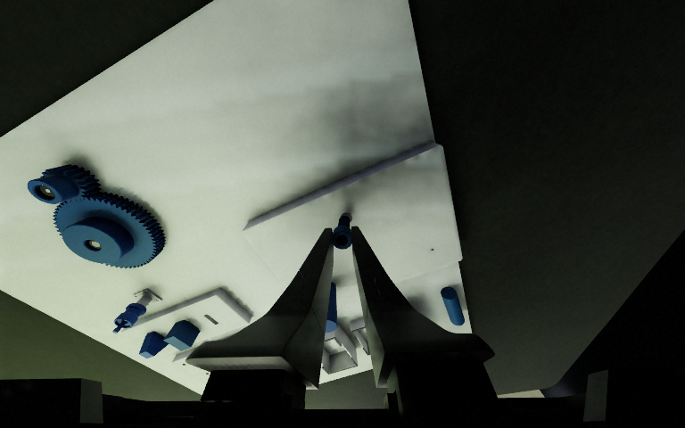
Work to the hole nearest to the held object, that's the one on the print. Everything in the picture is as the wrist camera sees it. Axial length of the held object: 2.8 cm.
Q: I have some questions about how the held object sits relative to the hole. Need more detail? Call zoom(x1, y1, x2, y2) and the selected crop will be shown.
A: zoom(300, 170, 400, 270)
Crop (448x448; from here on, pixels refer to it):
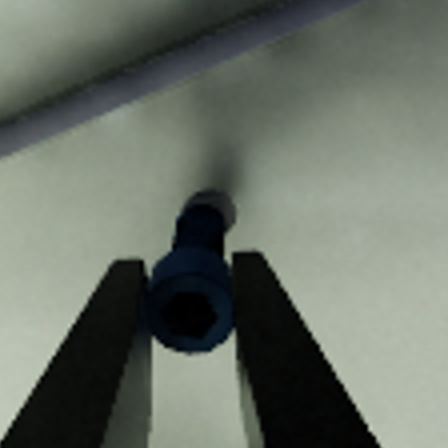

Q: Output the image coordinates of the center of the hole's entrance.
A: [209, 214]

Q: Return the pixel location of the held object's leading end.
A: [201, 225]

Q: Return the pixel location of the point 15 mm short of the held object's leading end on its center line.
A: [195, 268]

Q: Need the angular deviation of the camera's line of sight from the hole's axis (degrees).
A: 30

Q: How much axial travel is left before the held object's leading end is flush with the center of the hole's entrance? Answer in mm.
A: 2 mm

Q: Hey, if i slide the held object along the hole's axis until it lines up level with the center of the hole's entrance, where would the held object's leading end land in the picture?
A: [200, 220]

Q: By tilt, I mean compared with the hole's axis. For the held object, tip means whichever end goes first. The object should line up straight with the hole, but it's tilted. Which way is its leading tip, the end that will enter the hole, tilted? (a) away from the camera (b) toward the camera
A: a

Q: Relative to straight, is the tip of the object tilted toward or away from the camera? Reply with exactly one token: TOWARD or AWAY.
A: AWAY
